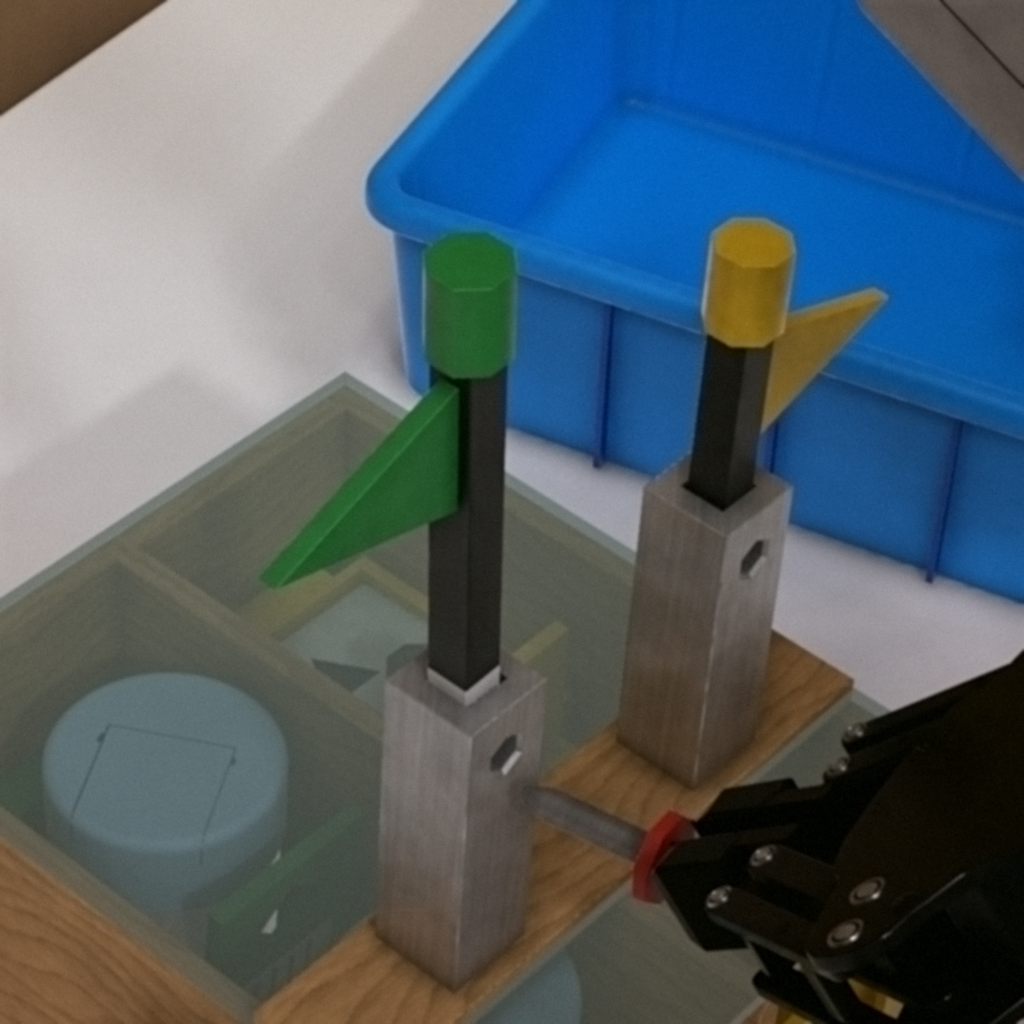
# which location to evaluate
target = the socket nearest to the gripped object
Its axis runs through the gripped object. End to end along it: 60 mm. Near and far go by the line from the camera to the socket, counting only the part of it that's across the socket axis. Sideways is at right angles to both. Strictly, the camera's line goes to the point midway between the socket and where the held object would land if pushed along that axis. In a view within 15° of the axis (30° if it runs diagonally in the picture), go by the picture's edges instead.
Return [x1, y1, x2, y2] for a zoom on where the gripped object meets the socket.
[470, 720, 720, 970]
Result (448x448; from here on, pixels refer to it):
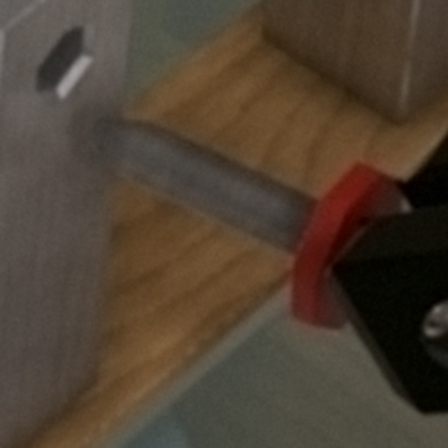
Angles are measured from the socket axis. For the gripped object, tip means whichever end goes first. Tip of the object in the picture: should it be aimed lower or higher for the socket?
higher
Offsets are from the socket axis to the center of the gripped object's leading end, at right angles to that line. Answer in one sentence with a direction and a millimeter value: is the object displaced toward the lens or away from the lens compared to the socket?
It is displaced 4.8 mm away from the lens.
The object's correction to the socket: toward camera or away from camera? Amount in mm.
Toward camera, 4.8 mm.
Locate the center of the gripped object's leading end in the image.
[96, 130]
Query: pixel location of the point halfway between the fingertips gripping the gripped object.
[377, 273]
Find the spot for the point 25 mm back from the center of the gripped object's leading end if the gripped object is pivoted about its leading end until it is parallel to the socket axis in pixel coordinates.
[294, 265]
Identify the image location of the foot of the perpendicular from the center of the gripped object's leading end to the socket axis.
[100, 88]
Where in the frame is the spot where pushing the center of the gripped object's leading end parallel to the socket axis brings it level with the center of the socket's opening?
[60, 106]
